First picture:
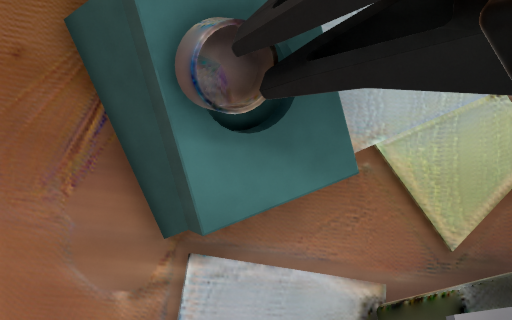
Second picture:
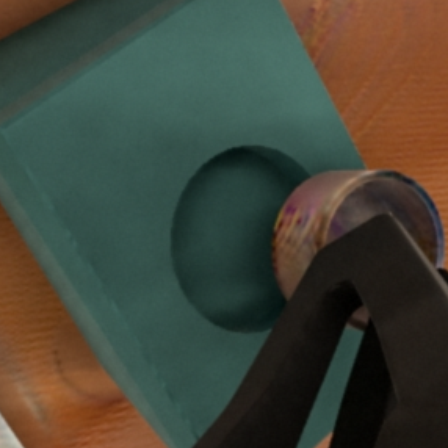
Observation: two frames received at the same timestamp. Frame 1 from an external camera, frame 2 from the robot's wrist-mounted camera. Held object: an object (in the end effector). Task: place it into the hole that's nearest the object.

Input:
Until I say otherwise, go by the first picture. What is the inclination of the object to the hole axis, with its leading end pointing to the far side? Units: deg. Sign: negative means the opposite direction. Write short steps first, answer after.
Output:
Leading end at x=218, y=63
10 mm back along its center line: x=231, y=66
If it were straight, that would be at x=232, y=66
The difference has a component of 0.1 px to the near side
At about 3.24 px/mm, that's 0.1 / 3.24 = 0.0 mm
Its tail end leans asin(0.0 / 10) = 0° that way
Final answer: 0

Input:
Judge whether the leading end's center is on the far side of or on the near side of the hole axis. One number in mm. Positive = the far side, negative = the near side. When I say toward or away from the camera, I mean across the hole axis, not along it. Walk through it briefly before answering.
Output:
The first picture: leading end at x=218, y=63, hole at x=249, y=79
The second picture: leading end at x=336, y=248, hole at x=253, y=239
Let g be the gap along the axis, d the offset away from the first picture's camera, and s the offset downward in the first picture
s ≈ -3.0 mm
In the first picture it looks -9.7 mm out along the axis: 0.42 g + 0.91 d + 0.01 s = -9.7
In the second picture it looks 14.4 mm out along the axis: 0.54 g - 0.83 d - 0.16 s = 14.4
Solving: g = 5.5 mm, d = -13.2 mm
Final answer: -13.2

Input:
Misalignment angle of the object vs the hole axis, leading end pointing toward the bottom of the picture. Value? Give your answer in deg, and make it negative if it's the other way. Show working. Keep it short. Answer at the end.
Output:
Leading end at x=218, y=63
10 mm back along its center line: x=231, y=66
If it were straight, that would be at x=232, y=66
The difference has a component of 0.1 px toward the bottom of the picture
At about 3.55 px/mm, that's 0.1 / 3.55 = 0.0 mm
Its tail end leans asin(0.0 / 10) = 0° that way
Final answer: 0
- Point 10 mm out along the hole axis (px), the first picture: x=263, y=82
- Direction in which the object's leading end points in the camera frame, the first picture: [-0.41, -0.13, 0.90]
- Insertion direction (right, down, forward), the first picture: [-0.42, -0.13, 0.90]
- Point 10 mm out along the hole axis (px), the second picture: x=286, y=242
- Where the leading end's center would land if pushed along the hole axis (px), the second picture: x=318, y=246
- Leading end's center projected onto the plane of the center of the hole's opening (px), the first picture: x=210, y=62
